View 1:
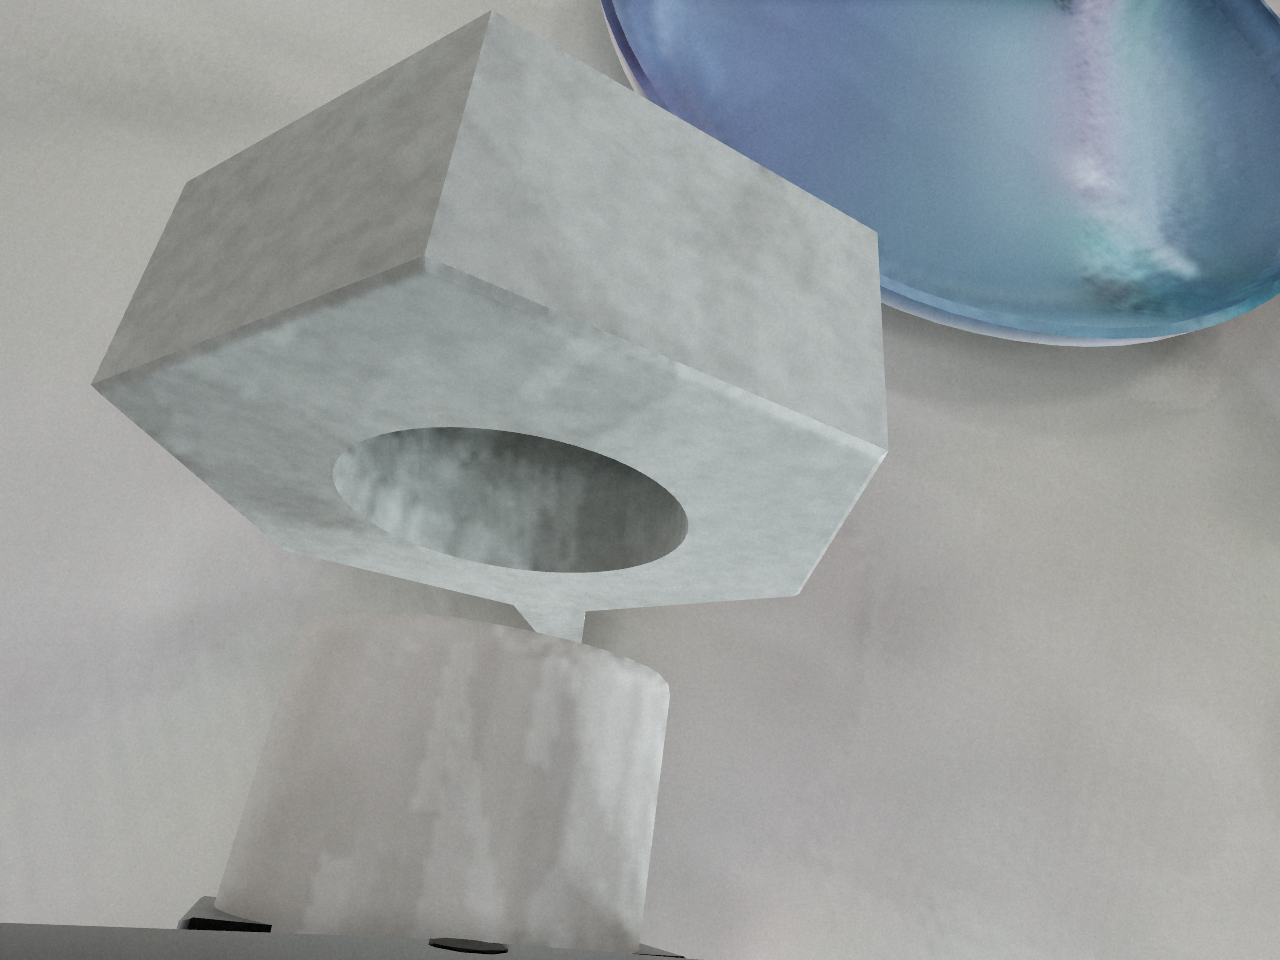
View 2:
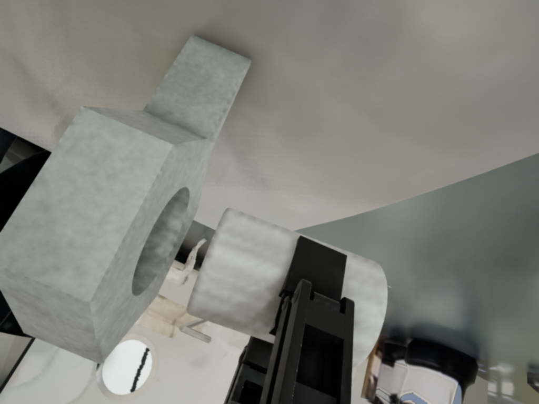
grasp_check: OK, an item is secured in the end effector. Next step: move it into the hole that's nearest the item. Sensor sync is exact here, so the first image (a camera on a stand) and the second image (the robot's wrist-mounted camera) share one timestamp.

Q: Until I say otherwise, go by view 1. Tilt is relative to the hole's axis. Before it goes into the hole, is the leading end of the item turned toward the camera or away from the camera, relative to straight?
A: toward
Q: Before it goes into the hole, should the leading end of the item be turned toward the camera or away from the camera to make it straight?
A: away
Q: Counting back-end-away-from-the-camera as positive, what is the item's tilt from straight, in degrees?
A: 3 degrees
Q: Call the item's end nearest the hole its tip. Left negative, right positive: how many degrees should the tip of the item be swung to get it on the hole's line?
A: -2°
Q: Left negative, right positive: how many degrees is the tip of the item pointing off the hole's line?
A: 2°
